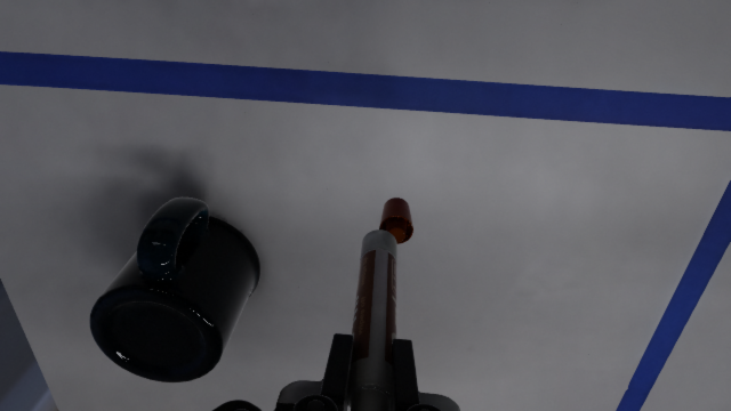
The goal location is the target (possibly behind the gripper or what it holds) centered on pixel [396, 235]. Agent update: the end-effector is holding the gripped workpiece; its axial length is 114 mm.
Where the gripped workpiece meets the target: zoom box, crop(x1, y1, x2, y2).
crop(320, 190, 440, 310)
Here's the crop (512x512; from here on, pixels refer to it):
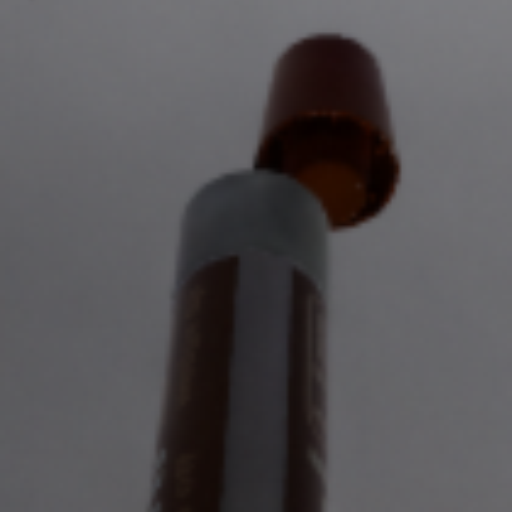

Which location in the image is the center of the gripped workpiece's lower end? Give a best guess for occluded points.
(254, 231)

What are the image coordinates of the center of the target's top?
(326, 195)

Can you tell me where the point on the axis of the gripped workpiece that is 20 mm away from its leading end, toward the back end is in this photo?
(248, 333)

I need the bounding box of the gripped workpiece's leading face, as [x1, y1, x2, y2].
[180, 168, 329, 291]

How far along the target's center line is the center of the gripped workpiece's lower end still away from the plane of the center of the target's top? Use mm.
11.8 mm

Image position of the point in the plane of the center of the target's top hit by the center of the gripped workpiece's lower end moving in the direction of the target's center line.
(257, 176)

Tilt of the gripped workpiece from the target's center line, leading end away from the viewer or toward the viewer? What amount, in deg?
1 degree away

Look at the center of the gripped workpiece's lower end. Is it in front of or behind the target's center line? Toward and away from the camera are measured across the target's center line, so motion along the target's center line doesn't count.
In front

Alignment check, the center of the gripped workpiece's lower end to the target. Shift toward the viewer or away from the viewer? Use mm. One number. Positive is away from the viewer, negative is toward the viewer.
+2.5
